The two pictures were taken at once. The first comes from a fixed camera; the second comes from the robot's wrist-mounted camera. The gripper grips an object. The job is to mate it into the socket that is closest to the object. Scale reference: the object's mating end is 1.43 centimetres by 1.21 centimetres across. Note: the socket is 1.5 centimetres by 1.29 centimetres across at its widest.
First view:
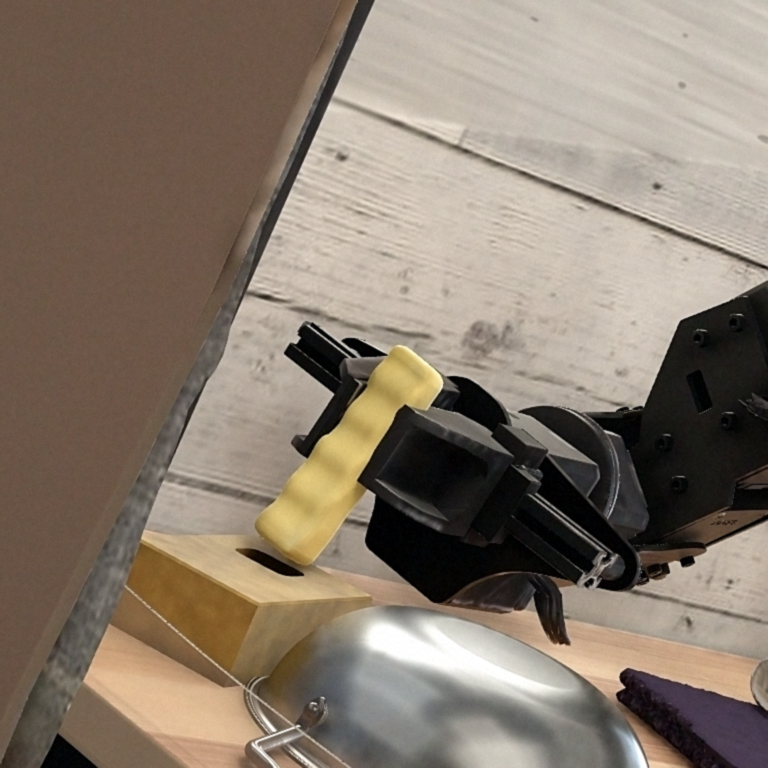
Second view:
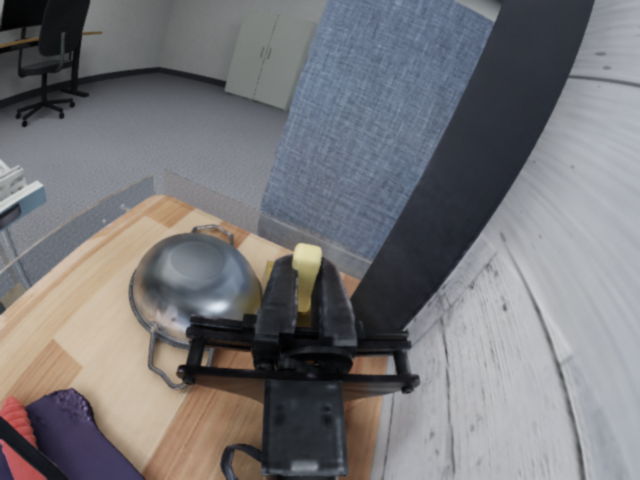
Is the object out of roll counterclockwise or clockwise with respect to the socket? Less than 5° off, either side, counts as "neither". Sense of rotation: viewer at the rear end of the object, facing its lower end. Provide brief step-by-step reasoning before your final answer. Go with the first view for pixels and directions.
Across its lower end, its midline runs from (259, 532) to (297, 565)
Matched to the socket, that would run from (257, 531) to (299, 566)
So it's rolled about 10° clockwise
Answer: clockwise
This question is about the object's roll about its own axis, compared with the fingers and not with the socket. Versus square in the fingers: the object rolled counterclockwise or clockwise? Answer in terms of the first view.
clockwise
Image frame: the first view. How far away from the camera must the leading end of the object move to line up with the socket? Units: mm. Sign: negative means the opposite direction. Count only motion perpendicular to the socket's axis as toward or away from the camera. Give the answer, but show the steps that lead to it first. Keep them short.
The first view: lower end at (278, 549), socket at (269, 562)
The second view: lower end at (298, 304), socket at (296, 306)
Let g be the gap along the axis, d the offset away from the first view's camera, and s the offset to the right in the first view
s ≈ 0.6 mm
In the first view it looks 3.5 mm out along the axis: 0.98 g + 0.2 d = 3.5
In the second view it looks 0.1 mm across the axis (right is positive): 0.73 d - 0.69 s = 0.1
Solving: g = 3.4 mm, d = 0.7 mm
Answer: -0.7
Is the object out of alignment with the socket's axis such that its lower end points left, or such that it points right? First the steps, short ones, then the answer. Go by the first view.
Lower end at (278, 549)
50 mm back along its center line: (410, 375)
If it were straight, that would be at (362, 349)
The difference has a component of 54.5 px right
At about 4.39 px/mm, that's 54.5 / 4.39 = 12.4 mm
Its rear end leans asin(12.4 / 50) = 14° that way, so its lower end points left
Answer: left
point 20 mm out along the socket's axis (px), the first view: (303, 483)
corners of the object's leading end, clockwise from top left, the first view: (247, 526), (270, 539), (308, 571), (286, 559)
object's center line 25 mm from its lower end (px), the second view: (302, 284)
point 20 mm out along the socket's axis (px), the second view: (305, 286)
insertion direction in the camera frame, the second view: [-0.32, 0.76, 0.57]
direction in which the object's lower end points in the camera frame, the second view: [-0.16, 0.64, 0.75]
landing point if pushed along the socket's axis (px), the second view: (296, 307)
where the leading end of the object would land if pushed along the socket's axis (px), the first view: (272, 562)
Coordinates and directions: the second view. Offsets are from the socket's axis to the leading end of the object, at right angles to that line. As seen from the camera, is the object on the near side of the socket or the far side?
near
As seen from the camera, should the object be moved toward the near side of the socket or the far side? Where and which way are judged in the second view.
far
